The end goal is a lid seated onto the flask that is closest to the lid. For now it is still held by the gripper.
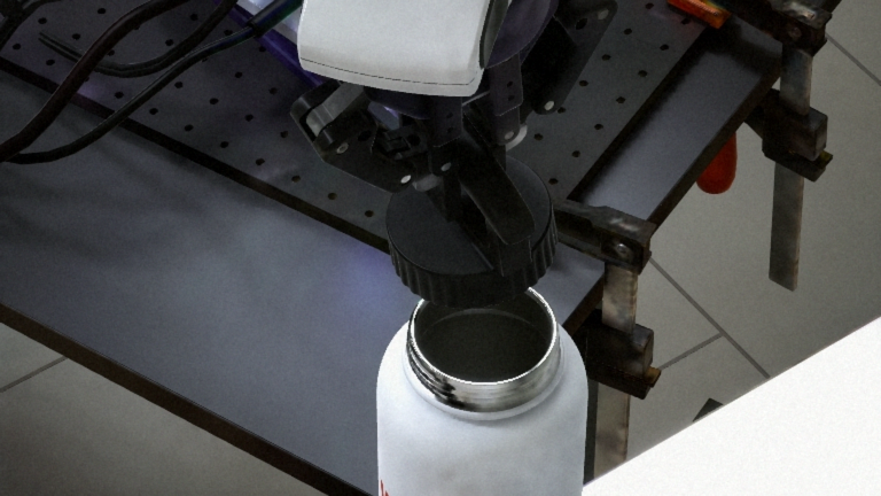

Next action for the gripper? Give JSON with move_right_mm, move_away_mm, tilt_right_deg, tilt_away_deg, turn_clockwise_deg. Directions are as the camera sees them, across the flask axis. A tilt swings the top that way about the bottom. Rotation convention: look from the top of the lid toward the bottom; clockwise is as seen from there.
{"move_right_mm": 4.6, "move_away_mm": -13.7, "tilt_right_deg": 5, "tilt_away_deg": 2, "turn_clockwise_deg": 0}
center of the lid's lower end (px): (473, 245)
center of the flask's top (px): (483, 328)
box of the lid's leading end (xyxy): [390, 182, 557, 310]
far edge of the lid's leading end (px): (474, 181)
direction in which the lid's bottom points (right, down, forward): [0.09, 0.64, 0.77]
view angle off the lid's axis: 40.0°
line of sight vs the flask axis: 40.4°
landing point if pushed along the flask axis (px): (472, 303)
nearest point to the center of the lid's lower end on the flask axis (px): (484, 270)
